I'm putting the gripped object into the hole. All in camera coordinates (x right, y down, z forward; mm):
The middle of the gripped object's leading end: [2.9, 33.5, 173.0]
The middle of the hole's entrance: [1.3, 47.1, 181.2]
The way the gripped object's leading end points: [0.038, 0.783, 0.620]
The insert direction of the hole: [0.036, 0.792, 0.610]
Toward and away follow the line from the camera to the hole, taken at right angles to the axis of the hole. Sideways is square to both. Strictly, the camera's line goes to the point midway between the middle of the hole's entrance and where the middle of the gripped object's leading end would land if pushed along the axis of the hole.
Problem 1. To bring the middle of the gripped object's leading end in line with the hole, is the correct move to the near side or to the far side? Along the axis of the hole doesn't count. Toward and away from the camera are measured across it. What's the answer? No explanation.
Near side

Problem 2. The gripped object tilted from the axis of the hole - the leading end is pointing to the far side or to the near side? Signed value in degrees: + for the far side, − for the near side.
+1

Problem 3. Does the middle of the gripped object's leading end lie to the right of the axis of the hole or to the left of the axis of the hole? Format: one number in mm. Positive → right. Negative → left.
+2.2
